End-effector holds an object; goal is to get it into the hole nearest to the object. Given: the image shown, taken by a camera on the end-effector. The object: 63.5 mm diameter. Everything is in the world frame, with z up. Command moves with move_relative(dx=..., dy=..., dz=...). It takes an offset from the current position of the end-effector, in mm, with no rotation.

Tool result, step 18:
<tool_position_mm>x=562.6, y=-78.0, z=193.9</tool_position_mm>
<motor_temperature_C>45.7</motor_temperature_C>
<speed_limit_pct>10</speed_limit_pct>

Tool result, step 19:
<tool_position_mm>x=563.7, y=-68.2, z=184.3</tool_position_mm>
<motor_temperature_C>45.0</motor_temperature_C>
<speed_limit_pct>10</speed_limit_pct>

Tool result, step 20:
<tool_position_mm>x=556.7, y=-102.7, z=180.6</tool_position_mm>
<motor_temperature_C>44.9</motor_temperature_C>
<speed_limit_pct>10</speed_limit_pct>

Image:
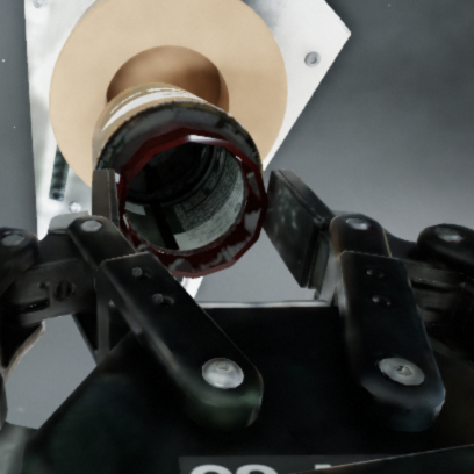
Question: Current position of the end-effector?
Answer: x=556.7, y=-102.7, z=180.6
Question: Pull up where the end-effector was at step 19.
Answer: x=563.7, y=-68.2, z=184.3
